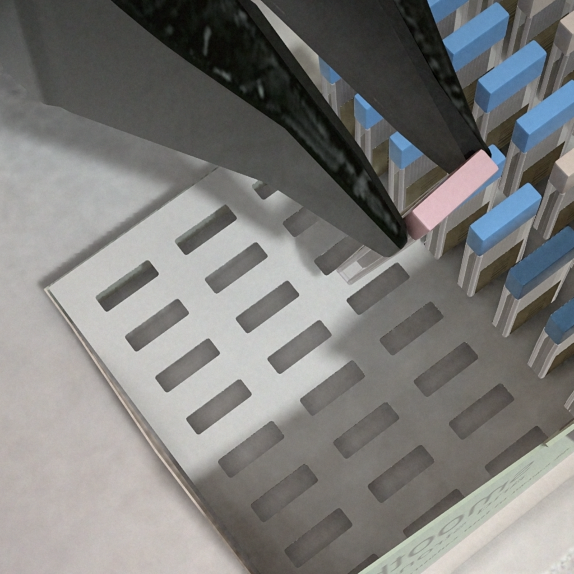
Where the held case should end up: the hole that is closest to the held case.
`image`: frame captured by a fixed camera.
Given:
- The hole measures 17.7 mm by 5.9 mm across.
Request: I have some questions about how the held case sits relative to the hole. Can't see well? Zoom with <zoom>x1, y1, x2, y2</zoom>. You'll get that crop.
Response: <zoom>264, 90, 574, 400</zoom>
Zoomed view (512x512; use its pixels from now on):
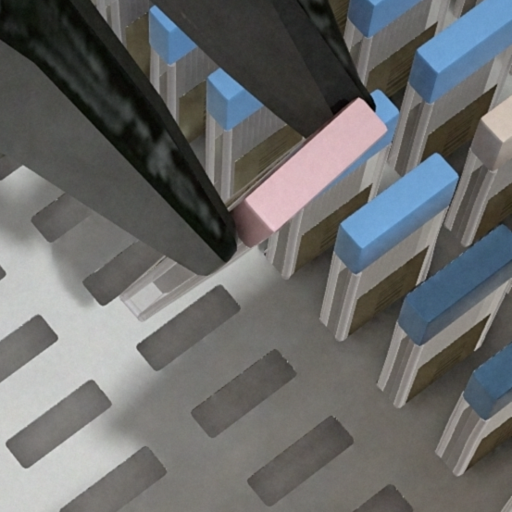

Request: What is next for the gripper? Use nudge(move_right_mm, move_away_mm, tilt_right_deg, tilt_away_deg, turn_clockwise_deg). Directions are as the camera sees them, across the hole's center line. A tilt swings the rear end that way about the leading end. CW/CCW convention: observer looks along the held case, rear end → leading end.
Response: nudge(2.4, 2.4, -12, 12, 6)

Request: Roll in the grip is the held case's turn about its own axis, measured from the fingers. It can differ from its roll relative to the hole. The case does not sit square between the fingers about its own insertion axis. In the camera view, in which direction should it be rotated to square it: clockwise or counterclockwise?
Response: Counterclockwise
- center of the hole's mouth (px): [188, 327]
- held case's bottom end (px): [173, 270]
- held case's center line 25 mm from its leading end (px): [214, 240]
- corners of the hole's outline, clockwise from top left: [133, 346], [220, 281], [243, 308], [156, 373]
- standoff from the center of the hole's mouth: 31.3 mm
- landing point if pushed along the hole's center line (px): [173, 341]
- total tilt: 17 deg
